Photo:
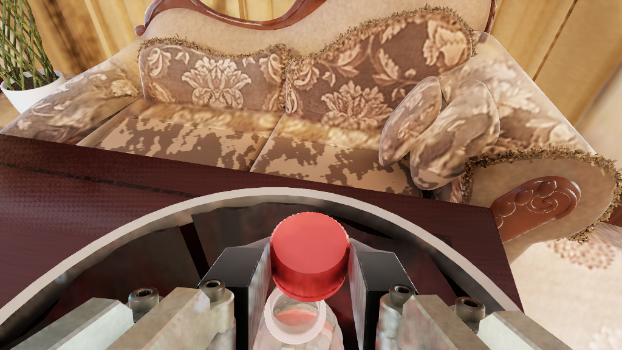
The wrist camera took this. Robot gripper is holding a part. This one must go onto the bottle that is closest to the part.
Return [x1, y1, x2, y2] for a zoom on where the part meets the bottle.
[240, 190, 400, 350]
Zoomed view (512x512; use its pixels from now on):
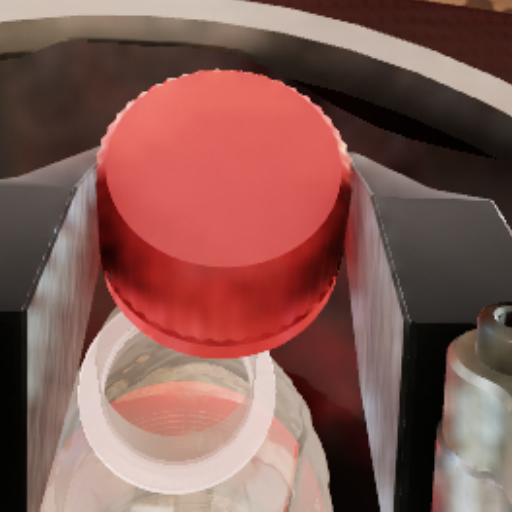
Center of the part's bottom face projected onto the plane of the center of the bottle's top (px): (214, 410)
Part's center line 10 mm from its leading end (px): (222, 197)
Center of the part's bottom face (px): (220, 242)
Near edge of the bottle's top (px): (175, 491)
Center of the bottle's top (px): (177, 384)
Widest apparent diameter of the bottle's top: 201 px
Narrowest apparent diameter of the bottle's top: 194 px
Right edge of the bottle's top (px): (276, 383)
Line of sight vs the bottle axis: 24°
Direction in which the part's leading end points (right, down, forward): [-0.03, 0.74, 0.67]
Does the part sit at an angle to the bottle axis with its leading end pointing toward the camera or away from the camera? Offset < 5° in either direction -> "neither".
neither
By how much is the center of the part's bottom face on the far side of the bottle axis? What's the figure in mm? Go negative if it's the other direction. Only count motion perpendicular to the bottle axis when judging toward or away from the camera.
-4.3
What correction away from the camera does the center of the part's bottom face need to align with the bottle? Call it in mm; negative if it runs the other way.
4.3
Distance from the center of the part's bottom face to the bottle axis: 7.4 mm
